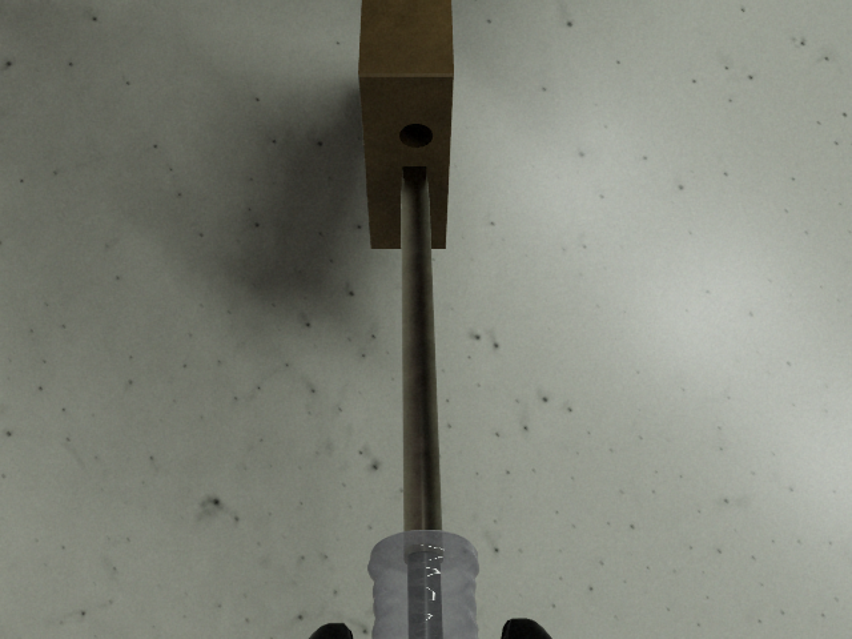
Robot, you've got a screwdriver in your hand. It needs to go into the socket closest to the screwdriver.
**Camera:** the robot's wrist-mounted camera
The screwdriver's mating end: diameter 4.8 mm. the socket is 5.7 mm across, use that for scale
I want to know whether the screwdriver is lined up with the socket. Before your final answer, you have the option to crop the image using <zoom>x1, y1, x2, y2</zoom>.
<zoom>310, 60, 580, 330</zoom>
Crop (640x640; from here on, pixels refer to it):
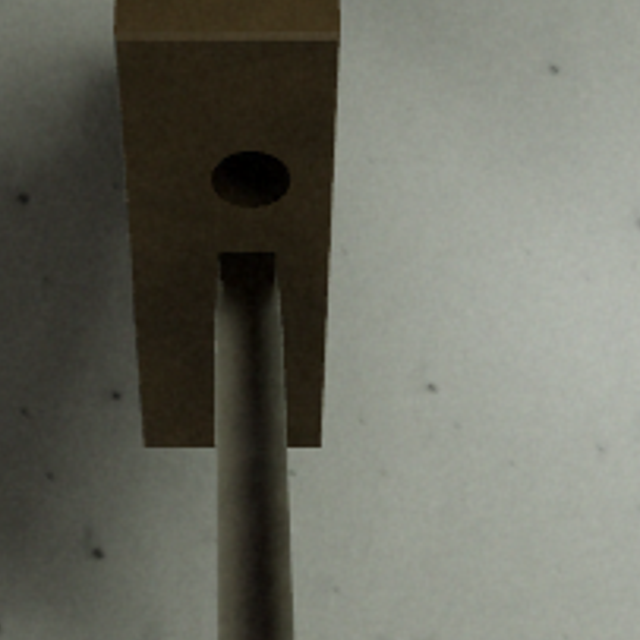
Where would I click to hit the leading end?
(246, 255)
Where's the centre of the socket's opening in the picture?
(251, 180)
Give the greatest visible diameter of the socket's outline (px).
80
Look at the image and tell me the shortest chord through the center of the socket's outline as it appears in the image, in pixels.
56
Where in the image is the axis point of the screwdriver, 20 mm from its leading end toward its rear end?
(251, 452)
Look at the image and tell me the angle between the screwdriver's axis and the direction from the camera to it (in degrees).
41
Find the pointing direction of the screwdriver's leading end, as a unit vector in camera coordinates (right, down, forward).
[-0.02, -0.77, 0.64]
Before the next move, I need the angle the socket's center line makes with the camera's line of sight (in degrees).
46
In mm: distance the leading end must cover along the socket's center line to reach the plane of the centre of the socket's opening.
2 mm
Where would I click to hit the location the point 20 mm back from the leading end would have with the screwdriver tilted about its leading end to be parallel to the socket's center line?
(246, 476)
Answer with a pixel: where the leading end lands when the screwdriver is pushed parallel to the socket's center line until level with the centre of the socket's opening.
(246, 231)
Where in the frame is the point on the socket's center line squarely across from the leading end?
(251, 204)
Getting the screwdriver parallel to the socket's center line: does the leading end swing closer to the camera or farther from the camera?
Closer
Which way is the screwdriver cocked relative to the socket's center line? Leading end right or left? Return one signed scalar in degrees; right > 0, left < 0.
-1
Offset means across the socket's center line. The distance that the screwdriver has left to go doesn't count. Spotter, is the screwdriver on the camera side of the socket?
No
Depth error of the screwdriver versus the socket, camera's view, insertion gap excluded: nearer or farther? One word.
farther
